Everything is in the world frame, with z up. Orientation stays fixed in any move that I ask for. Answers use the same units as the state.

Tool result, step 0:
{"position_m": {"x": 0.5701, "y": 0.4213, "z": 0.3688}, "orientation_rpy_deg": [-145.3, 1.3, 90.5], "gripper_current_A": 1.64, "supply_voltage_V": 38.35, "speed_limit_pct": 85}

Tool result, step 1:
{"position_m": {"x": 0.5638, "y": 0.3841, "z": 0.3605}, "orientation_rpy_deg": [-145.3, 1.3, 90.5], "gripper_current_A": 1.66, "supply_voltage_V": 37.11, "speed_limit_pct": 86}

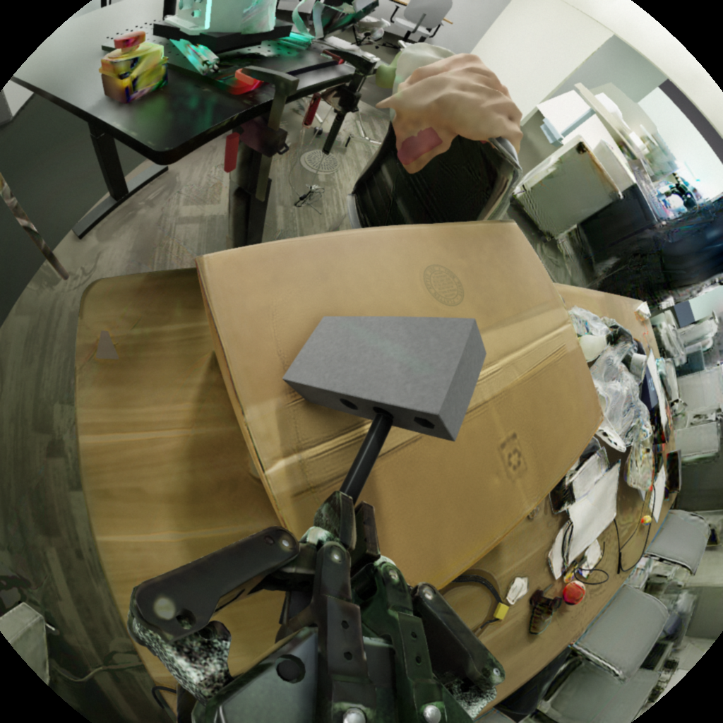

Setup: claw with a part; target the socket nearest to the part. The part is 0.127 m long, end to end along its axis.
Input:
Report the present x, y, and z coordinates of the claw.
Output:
{"x": 0.5638, "y": 0.3841, "z": 0.3605}

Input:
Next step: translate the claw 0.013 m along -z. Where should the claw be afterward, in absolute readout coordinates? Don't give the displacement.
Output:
{"x": 0.5638, "y": 0.3841, "z": 0.3475}

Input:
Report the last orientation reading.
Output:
[-145.3, 1.3, 90.5]
